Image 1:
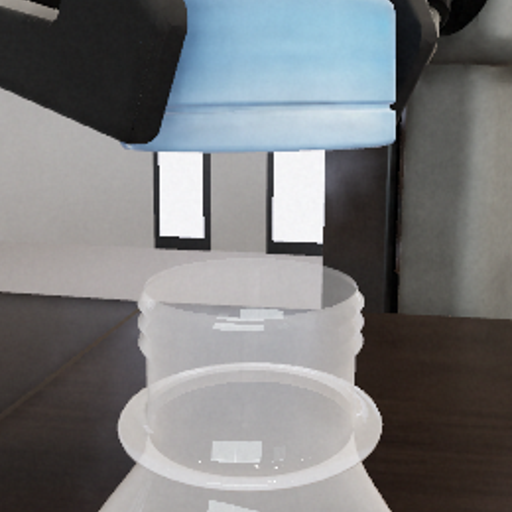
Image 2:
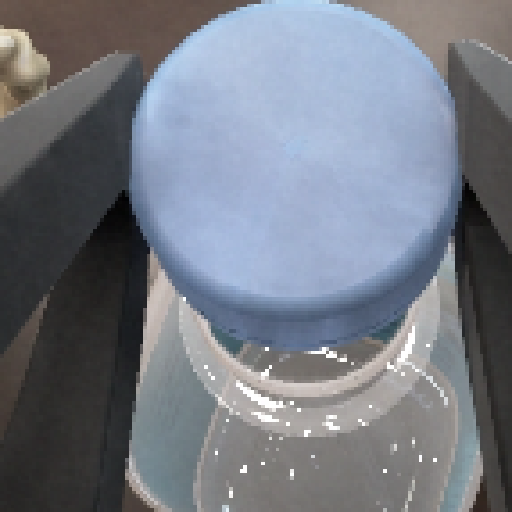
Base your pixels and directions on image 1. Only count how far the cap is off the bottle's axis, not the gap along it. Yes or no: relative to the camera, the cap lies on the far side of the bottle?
No
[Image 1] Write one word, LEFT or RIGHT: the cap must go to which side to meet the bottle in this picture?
LEFT
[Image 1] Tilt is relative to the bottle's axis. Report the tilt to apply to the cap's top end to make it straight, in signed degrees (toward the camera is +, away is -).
+2°
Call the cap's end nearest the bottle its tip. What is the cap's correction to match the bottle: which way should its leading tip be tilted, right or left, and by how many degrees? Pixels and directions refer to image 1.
Left, 2 degrees
